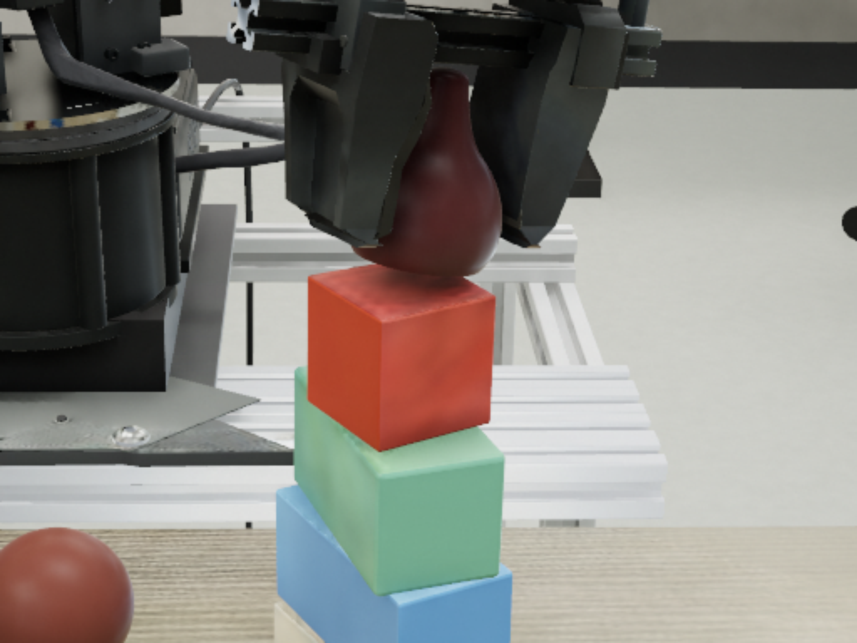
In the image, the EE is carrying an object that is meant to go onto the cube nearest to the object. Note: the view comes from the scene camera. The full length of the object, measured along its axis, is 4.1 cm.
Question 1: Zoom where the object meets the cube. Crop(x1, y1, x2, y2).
crop(280, 10, 690, 420)
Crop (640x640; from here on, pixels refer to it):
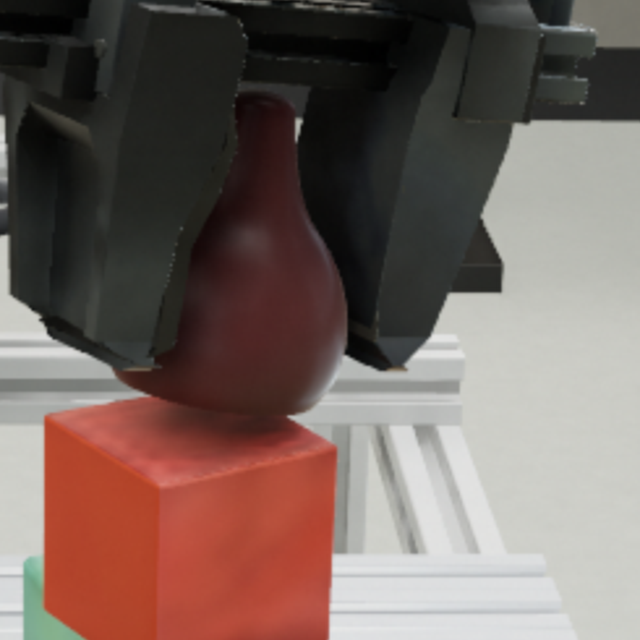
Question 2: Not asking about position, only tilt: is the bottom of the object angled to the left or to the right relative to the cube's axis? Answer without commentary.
Left
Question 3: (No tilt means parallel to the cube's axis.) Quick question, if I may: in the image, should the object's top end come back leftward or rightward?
It should come back 8° leftward.
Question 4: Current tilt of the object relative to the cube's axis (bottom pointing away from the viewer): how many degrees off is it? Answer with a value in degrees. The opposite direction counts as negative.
-7
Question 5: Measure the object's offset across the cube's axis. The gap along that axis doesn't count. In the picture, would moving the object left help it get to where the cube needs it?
Yes
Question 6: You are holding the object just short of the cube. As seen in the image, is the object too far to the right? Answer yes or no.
Yes
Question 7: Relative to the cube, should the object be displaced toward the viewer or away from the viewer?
Toward the viewer
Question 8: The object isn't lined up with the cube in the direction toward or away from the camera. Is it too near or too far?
Too far
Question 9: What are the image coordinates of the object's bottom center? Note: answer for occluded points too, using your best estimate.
(214, 387)
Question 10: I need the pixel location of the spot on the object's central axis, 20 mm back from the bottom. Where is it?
(238, 243)
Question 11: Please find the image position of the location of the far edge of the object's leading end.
(212, 363)
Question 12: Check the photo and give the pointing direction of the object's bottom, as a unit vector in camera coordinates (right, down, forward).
[-0.16, 0.95, 0.25]
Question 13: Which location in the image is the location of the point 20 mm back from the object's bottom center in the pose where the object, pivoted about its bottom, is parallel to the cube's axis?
(217, 245)
